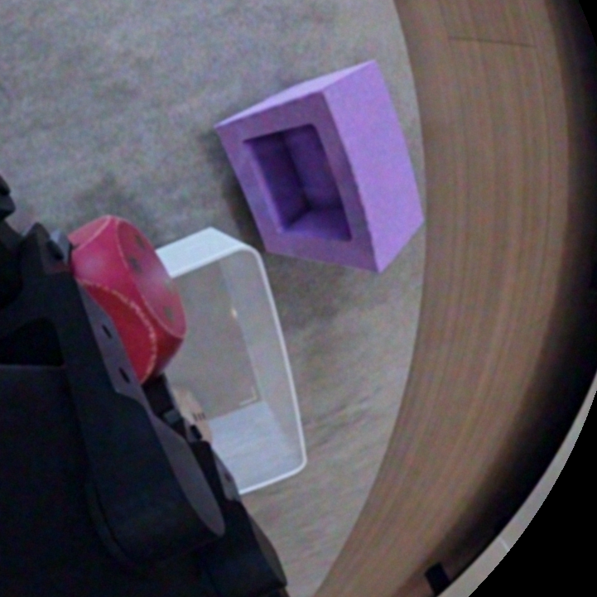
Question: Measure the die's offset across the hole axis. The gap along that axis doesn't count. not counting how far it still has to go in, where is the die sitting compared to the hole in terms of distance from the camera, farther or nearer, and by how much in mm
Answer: nearer, 16.6 mm
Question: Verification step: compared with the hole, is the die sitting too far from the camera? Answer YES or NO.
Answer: NO
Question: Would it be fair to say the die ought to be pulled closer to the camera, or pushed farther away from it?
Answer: pushed
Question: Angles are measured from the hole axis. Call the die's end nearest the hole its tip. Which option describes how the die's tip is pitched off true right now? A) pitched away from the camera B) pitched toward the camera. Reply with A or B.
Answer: B
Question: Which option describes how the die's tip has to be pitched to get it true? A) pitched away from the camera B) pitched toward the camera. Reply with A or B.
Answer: A
